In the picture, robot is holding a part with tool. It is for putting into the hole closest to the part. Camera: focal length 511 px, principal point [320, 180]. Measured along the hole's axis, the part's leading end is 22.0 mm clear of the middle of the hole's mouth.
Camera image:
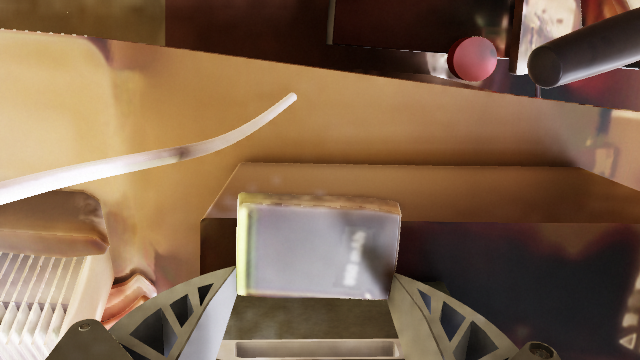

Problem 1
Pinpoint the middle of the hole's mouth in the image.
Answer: [315, 349]
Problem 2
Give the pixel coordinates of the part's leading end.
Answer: [315, 295]
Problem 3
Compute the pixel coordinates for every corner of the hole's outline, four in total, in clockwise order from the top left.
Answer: [235, 341], [395, 340], [399, 356], [231, 358]
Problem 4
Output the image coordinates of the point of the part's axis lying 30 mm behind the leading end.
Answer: [315, 221]
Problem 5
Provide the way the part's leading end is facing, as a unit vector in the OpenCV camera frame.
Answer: [-0.01, 0.93, 0.37]
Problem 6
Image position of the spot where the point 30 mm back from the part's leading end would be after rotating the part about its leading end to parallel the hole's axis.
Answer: [314, 217]
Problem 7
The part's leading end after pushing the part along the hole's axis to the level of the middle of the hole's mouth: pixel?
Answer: [315, 348]
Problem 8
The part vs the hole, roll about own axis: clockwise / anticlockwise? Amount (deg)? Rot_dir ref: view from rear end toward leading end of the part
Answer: clockwise, 1°
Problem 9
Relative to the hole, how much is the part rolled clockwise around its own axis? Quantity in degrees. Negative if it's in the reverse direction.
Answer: 1
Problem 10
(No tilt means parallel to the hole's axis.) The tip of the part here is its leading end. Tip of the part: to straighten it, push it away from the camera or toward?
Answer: Toward
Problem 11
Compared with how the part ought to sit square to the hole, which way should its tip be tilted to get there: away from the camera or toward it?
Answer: Toward it
